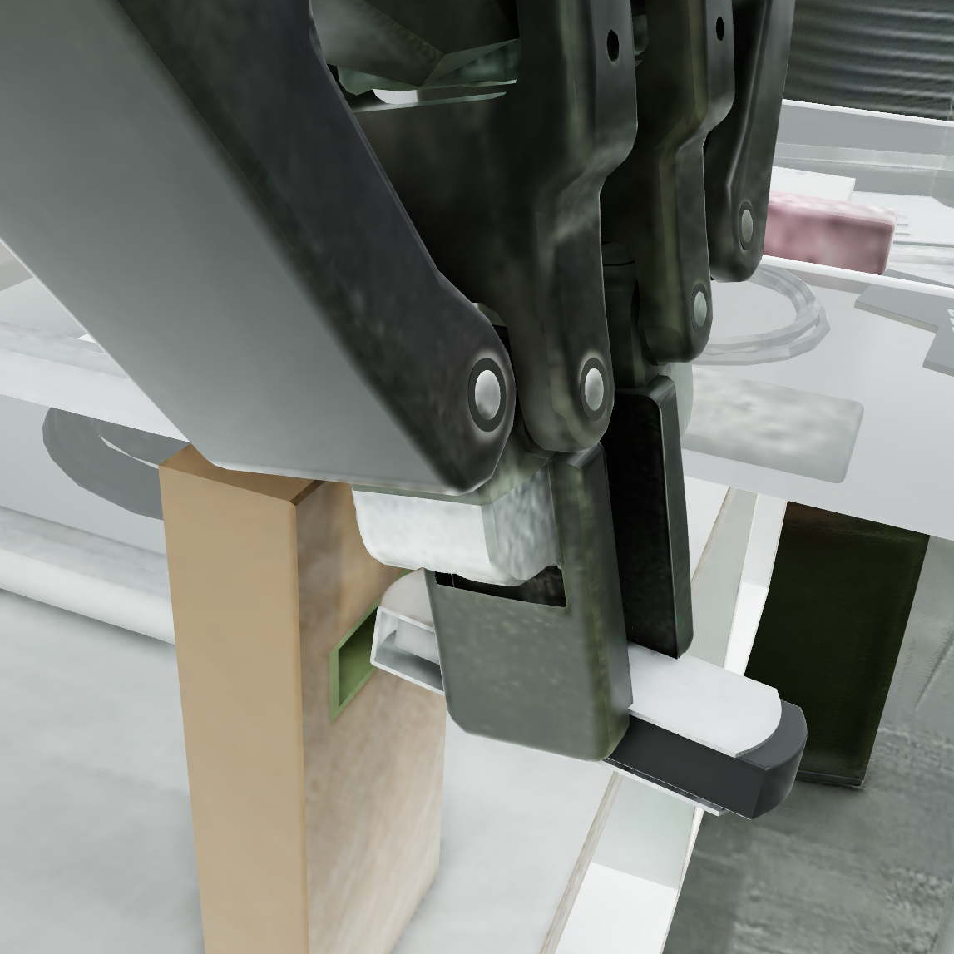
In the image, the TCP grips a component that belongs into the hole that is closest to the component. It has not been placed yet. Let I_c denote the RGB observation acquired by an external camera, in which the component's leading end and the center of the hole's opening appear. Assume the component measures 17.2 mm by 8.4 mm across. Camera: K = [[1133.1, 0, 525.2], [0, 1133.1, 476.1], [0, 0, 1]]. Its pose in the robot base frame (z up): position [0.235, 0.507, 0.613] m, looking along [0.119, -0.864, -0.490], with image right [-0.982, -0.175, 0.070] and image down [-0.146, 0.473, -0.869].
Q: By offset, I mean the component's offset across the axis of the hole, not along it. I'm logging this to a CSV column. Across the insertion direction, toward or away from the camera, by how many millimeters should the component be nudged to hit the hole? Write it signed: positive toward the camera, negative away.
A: -4.6

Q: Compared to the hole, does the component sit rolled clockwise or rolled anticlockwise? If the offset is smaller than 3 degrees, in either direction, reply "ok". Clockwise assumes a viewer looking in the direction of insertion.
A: Clockwise

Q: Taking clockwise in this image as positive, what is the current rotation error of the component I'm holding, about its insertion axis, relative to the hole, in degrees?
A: +10°

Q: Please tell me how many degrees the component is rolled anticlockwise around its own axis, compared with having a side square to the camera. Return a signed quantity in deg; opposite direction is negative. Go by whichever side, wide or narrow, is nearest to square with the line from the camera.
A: 31

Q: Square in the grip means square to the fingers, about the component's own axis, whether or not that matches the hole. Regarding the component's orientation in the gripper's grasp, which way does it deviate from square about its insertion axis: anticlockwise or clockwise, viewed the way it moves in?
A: Clockwise

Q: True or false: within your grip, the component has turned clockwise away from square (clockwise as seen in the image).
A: True

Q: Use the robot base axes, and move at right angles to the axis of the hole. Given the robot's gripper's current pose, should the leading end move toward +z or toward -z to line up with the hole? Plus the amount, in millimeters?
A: -z, 7.2 mm

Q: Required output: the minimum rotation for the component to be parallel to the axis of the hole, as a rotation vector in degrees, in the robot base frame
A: [0, 1, 7]

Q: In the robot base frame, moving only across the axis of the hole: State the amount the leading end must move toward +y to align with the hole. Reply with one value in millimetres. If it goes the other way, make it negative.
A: 0.0

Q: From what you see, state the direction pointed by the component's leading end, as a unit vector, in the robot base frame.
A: [0.95, -0.31, 0.02]
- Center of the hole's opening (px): (371, 640)
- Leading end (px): (386, 601)
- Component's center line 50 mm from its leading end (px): (746, 749)
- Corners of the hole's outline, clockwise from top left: (403, 577), (401, 632), (338, 707), (338, 650)
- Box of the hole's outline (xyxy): [338, 577, 403, 707]
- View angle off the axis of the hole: 68 degrees
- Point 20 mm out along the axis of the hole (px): (508, 682)
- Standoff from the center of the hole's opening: 2.1 mm
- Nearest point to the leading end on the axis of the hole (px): (386, 644)
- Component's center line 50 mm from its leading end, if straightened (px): (760, 712)
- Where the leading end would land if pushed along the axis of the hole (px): (372, 597)
